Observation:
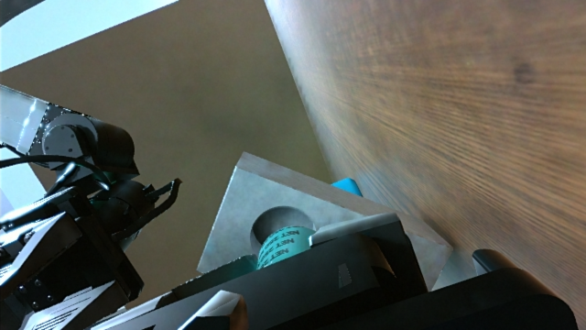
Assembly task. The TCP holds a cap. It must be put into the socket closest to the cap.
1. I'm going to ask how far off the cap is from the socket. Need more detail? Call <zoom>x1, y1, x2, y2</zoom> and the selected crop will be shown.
<zoom>210, 150, 390, 330</zoom>
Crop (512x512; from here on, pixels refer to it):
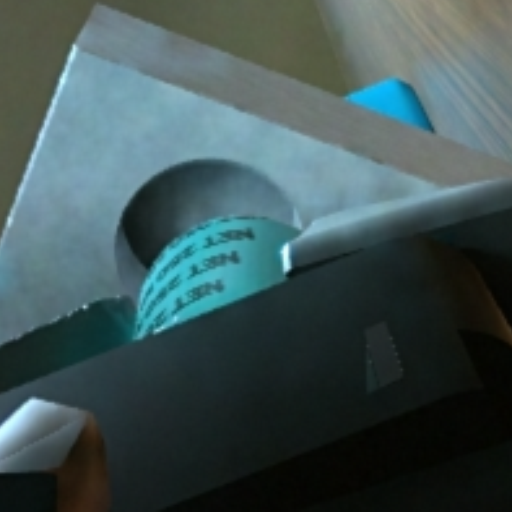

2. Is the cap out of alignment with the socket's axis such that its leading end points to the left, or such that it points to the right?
Right

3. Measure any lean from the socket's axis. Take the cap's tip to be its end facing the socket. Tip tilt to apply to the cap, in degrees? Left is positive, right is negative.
+4°

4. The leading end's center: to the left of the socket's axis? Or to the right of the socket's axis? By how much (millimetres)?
Right, 5.3 mm

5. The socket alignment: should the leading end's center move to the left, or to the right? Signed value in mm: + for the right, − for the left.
-5.3

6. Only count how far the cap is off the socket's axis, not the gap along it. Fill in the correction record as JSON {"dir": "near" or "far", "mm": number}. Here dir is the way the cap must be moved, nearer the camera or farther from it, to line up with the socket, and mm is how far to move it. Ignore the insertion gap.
{"dir": "near", "mm": 1.0}

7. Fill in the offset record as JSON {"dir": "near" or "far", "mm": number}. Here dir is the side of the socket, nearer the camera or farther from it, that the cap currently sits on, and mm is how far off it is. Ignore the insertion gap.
{"dir": "far", "mm": 1.0}

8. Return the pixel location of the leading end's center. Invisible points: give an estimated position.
(246, 311)

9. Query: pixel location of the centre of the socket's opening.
(209, 248)

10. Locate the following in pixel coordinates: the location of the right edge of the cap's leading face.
(351, 304)

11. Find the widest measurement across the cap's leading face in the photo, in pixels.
210 px

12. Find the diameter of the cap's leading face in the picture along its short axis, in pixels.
193 px

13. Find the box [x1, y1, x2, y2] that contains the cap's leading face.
[141, 211, 351, 405]

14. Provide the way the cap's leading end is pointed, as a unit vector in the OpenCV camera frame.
[0.02, -0.21, 0.98]

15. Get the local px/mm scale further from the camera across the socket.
5.2

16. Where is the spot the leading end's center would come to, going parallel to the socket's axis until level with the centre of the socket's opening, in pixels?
(239, 251)
